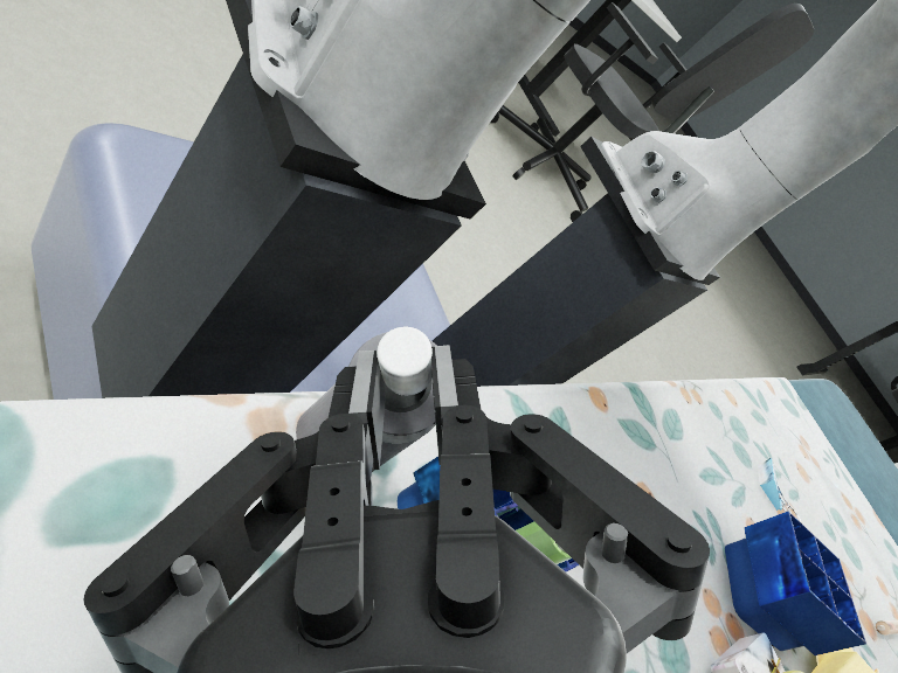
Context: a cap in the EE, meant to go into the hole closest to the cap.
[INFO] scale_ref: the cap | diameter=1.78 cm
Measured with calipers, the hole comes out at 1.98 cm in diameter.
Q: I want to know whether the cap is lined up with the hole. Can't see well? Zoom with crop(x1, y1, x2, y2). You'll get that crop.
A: crop(350, 300, 480, 430)
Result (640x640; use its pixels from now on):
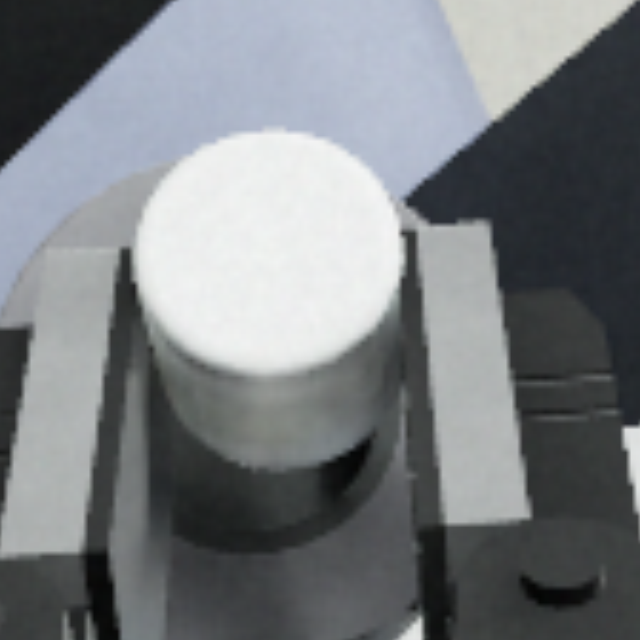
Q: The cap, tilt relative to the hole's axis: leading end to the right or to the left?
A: right
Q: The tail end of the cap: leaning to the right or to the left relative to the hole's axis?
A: left
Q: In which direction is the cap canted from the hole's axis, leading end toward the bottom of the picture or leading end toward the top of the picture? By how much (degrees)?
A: 7° down
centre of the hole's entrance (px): (249,399)
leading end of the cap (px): (283,353)
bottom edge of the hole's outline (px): (245,531)
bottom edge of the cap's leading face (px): (280,471)
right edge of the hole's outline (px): (380,404)
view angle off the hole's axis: 15°
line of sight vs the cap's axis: 23°
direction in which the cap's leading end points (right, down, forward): [0.00, 0.44, 0.90]
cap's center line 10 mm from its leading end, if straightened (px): (295,315)
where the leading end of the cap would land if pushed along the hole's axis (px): (271,393)
